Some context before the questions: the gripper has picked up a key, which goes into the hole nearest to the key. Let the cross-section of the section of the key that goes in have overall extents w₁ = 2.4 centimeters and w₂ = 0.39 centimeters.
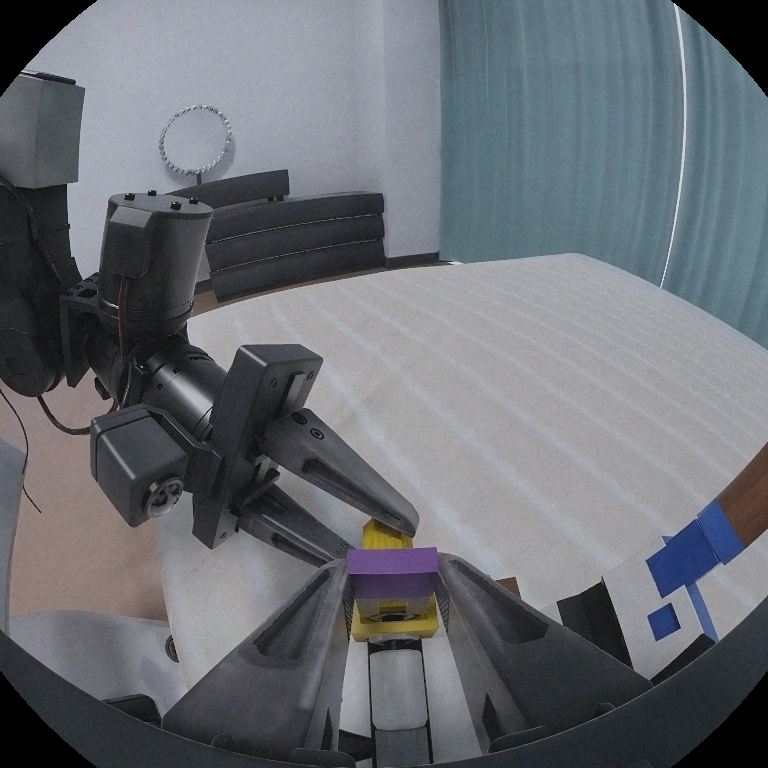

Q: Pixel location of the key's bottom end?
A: (392, 612)

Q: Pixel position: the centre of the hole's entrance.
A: (393, 614)

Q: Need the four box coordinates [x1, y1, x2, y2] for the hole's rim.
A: [360, 604, 428, 623]

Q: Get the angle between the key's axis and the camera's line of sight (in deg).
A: 19

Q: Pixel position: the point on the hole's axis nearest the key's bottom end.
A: (393, 613)

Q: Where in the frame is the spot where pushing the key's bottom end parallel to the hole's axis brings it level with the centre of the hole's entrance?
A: (392, 613)

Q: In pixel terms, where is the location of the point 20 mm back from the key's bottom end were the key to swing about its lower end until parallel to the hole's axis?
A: (393, 597)

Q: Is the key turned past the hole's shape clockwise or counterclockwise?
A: clockwise

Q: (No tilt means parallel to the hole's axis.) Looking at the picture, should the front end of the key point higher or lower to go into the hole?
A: higher

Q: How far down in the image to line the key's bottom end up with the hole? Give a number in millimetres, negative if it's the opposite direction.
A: 0.3

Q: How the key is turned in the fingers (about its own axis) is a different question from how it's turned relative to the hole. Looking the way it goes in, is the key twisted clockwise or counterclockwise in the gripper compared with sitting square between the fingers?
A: It's twisted clockwise in the gripper.

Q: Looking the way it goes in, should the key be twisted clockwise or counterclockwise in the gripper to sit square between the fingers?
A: It should be twisted counterclockwise in the gripper.

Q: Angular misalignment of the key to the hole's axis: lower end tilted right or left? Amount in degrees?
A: 1° right
